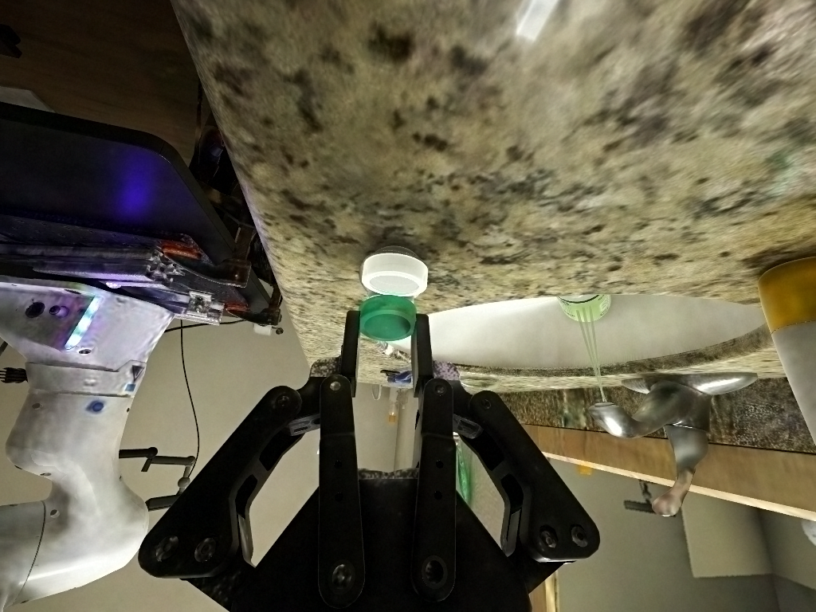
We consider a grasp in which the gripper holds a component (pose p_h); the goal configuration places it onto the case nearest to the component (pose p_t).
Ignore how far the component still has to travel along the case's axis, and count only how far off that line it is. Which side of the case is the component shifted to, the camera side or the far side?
The camera side, 12.4 mm.
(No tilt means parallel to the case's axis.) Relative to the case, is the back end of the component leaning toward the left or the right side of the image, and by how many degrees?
Toward the right side, 4 degrees
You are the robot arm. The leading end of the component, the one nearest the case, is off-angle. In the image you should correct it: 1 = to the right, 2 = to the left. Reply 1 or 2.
1
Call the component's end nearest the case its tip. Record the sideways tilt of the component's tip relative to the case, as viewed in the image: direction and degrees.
Left, 4°
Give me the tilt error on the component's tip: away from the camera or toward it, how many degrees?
Away from the camera, 18°
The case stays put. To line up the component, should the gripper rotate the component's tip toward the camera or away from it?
Rotate the tip 18° toward the camera.
